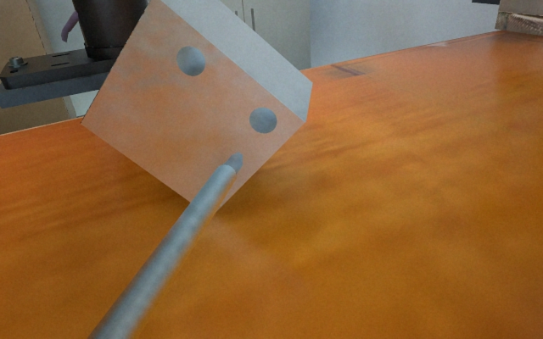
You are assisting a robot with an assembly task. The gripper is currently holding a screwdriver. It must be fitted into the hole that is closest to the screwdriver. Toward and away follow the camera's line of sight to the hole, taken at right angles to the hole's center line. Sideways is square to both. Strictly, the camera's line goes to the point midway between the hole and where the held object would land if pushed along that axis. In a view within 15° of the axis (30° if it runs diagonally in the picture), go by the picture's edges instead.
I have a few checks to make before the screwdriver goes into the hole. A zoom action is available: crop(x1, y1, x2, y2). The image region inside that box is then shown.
crop(150, 60, 330, 240)
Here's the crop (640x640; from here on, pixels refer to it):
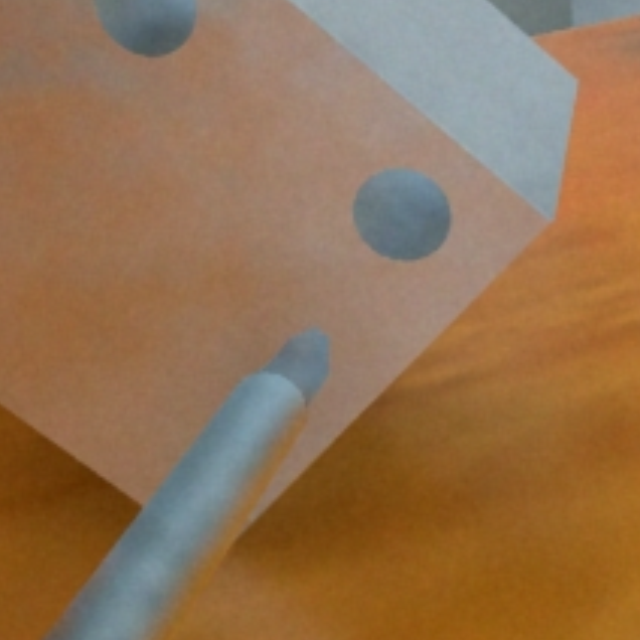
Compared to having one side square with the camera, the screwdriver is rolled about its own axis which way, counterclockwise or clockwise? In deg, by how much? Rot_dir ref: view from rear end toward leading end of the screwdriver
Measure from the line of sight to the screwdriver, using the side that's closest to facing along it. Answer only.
7° clockwise
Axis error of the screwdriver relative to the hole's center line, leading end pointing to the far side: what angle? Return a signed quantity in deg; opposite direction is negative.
4
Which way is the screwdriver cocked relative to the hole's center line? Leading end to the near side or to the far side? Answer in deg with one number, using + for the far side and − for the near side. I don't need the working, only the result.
4
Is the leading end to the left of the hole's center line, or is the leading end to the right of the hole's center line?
Left
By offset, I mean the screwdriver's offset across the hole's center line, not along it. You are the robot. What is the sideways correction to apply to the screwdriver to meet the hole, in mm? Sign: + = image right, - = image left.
+2.4 mm
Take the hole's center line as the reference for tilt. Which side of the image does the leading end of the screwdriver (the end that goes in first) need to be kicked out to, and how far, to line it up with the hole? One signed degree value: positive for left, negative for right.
5°
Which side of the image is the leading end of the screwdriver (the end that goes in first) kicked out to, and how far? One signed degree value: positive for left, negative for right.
-5°
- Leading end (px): (319, 336)
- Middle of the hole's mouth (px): (401, 215)
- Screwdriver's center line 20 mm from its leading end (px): (237, 454)
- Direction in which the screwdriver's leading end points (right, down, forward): [0.20, -0.43, 0.88]
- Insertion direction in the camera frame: [0.15, -0.51, 0.85]
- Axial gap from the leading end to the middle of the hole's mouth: 25.6 mm
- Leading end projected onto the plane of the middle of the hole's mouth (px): (377, 208)
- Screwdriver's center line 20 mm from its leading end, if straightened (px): (253, 479)
